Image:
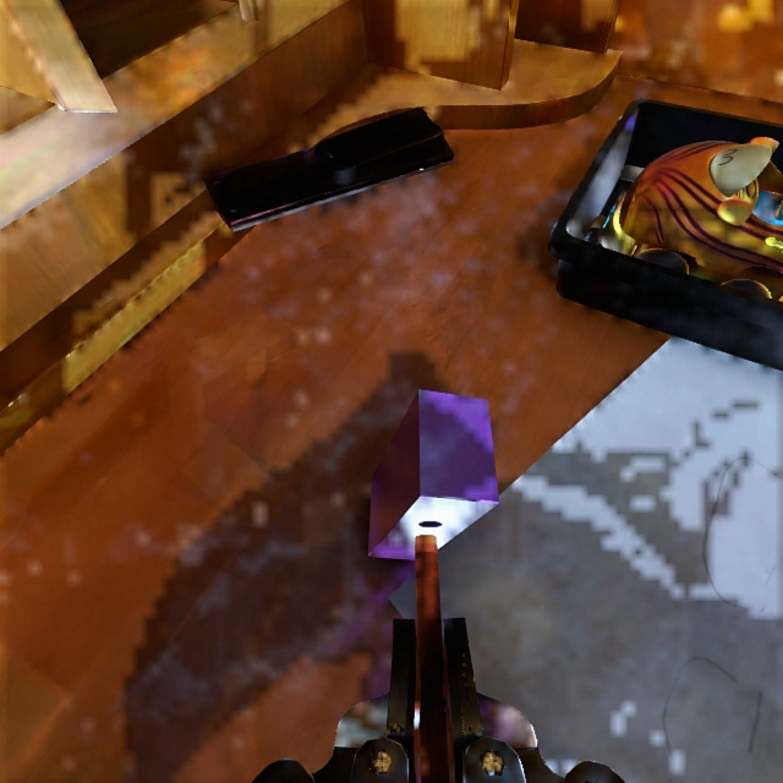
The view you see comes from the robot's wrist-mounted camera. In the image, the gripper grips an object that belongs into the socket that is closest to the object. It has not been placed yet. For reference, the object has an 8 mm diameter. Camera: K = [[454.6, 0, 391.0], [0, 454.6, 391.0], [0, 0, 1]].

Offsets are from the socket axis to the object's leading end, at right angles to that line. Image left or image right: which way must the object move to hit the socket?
Image right

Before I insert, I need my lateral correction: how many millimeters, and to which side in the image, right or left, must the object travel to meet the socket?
1.7 mm, right

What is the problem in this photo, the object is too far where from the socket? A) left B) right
A
